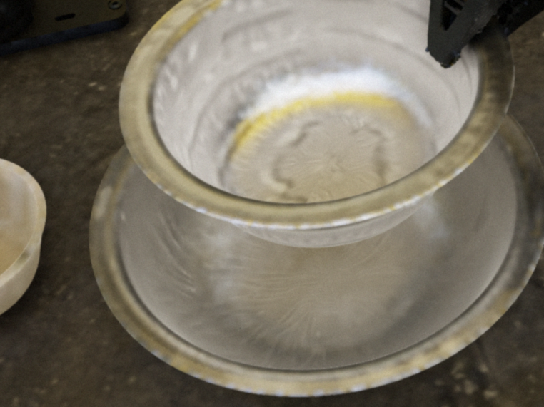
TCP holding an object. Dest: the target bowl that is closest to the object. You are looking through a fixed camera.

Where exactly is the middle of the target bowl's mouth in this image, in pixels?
(311, 196)
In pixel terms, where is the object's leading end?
(327, 165)
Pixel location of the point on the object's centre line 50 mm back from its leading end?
(315, 92)
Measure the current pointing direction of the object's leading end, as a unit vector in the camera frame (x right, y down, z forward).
[0.15, 0.64, 0.76]
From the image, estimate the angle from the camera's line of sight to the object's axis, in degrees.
42°
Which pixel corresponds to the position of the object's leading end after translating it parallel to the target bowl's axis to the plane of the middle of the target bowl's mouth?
(328, 176)
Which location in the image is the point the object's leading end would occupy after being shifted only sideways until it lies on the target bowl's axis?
(309, 185)
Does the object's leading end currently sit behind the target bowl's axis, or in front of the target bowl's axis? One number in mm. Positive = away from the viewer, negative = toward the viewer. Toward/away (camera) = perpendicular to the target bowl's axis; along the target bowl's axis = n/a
11
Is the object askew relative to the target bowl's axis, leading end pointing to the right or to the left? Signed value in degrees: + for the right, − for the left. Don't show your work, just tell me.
0
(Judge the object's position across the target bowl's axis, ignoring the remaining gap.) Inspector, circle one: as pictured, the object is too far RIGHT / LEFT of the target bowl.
Right
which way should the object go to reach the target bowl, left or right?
left
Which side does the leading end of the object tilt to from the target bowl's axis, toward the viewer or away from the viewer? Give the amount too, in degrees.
away, 1°
